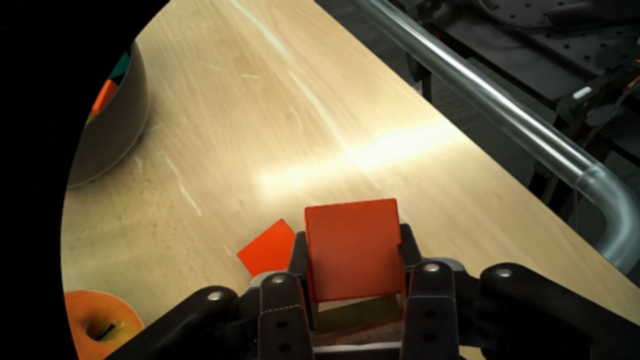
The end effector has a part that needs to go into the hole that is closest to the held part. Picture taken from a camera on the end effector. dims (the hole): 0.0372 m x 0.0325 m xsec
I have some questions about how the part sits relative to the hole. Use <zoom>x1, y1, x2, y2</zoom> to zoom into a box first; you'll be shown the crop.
<zoom>250, 140, 470, 360</zoom>
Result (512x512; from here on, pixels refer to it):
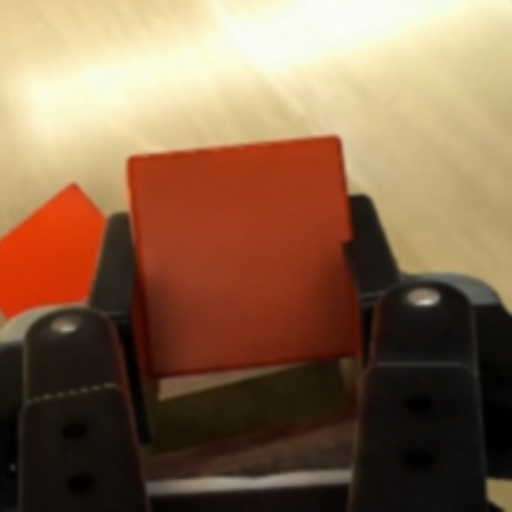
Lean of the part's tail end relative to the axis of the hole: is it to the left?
No
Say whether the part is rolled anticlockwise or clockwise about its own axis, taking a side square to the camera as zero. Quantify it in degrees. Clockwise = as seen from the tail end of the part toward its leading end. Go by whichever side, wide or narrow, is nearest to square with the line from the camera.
6 deg anticlockwise
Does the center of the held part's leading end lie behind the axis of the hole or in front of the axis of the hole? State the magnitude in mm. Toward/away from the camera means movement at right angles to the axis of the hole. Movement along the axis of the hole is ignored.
13.9 mm in front
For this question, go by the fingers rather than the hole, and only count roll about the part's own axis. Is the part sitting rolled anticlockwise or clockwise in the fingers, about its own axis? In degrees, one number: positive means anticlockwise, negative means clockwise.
8
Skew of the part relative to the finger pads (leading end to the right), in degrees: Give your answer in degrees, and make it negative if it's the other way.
1
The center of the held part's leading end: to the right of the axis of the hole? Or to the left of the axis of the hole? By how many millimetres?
4.0 mm right
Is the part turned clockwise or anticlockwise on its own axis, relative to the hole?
Anticlockwise
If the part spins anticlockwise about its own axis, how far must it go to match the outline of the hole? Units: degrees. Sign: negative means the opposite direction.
-11
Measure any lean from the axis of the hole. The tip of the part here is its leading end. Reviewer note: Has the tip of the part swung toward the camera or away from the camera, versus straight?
The tip has swung 7° toward the camera.
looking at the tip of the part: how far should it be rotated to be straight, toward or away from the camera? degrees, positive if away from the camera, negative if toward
+7°
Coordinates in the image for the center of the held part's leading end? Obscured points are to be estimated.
(248, 359)
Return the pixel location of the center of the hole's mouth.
(236, 406)
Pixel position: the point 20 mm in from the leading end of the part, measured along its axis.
(233, 232)
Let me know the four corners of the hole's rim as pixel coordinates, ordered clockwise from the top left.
(143, 404), (338, 356), (348, 409), (117, 464)
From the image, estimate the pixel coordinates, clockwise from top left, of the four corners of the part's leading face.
(143, 362), (332, 341), (370, 356), (148, 381)
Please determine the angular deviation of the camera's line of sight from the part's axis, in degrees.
84
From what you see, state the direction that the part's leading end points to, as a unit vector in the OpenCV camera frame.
[0.11, 0.98, -0.14]
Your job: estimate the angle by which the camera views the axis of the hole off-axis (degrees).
75
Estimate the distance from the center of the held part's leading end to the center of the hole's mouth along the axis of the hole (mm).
10.3
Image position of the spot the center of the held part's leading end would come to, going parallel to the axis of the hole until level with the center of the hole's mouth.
(266, 423)
